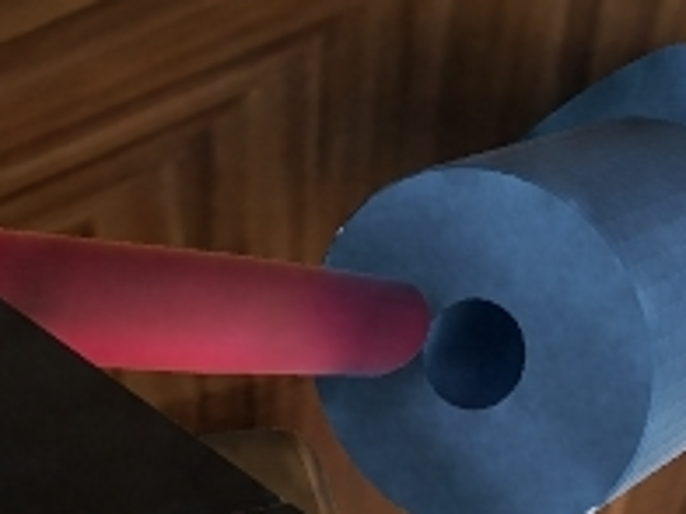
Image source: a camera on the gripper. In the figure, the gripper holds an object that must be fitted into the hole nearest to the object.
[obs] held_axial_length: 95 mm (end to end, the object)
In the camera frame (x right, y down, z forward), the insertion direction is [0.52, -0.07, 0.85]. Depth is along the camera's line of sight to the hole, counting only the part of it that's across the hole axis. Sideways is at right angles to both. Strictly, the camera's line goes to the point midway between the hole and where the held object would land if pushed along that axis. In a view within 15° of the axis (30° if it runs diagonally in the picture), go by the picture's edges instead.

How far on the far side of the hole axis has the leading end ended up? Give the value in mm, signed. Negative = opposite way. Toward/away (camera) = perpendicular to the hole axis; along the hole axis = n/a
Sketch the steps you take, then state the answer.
Leading end at (400,324), hole at (473,354)
Gap along the axis ≈ 1.7 mm
Pushed straight in, it lands at (409,321)
Its miss has a component of 45.6 px away from the camera
Scale that way ≈ 9.55 px/mm
Offset = 45.6 / 9.55 = 4.8 mm
=> 4.8
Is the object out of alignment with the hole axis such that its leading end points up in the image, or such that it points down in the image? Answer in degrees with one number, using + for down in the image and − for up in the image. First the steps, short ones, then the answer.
Leading end at (400,324)
50 mm back along its center line: (48,293)
If it were straight, that would be at (96,447)
The difference has a component of 161.3 px up in the image
At about 13.57 px/mm, that's 161.3 / 13.57 = 11.9 mm
Its rear end leans asin(11.9 / 50) = 14° that way, so its leading end points down in the image
=> 14
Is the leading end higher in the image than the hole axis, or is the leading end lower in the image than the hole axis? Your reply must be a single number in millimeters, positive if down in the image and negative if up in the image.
-5.1
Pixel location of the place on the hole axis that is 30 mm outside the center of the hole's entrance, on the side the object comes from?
(317,426)
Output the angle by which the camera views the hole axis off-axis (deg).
27 degrees
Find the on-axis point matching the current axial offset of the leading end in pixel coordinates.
(465,358)
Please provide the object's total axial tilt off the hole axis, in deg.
14 degrees
